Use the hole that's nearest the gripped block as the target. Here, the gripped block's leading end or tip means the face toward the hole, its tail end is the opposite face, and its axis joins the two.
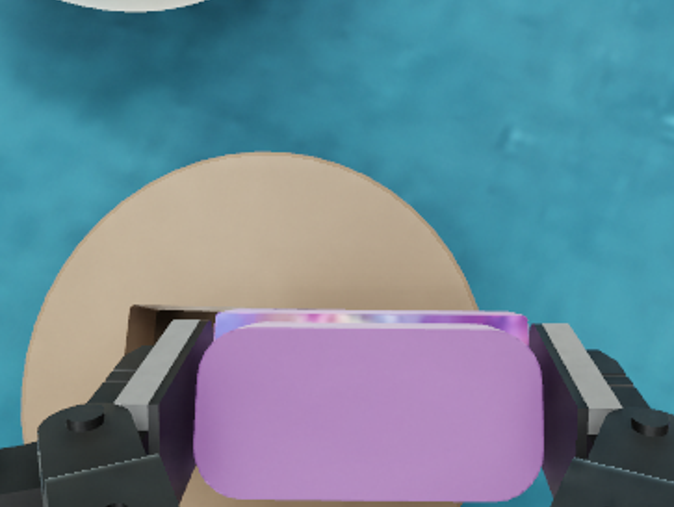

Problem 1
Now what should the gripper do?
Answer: Swing the gripped block's tail end 5° up in the image, pivoting on its leading end. Shift the gripped block 27 mm left and 1 mm up in the image. Then slide it straight in.
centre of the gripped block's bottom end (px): (371, 384)
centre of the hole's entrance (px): (256, 378)
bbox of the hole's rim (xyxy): [114, 304, 392, 455]
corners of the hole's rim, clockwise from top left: (129, 304), (392, 311), (389, 455), (114, 448)
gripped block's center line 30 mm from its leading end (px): (369, 404)
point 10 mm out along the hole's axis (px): (249, 379)

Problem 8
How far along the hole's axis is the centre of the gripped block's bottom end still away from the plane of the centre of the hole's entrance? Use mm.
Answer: Can't tell exactly when looking along the axis: roughly 7 to 27 mm. A look from the side would help.
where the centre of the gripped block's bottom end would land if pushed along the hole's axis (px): (372, 381)
